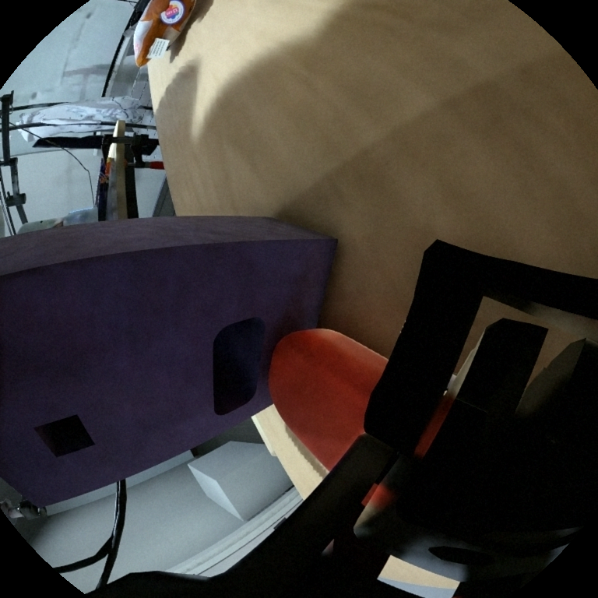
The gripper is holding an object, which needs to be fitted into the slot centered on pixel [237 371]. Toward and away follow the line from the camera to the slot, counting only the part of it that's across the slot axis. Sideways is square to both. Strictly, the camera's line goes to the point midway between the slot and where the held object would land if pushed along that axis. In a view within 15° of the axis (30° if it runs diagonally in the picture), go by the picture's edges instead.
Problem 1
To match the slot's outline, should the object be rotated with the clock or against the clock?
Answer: against

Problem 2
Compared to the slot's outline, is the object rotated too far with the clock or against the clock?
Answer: with

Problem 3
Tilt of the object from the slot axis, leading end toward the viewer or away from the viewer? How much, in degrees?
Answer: 10.8° away

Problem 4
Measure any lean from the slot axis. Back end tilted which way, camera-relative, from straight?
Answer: Toward the camera.

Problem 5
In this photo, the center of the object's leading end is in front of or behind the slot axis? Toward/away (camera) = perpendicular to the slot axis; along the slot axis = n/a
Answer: behind
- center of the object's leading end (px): (286, 358)
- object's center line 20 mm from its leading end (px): (319, 388)
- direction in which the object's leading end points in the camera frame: [-0.60, -0.36, 0.71]
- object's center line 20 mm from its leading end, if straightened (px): (325, 387)
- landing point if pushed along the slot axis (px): (281, 355)
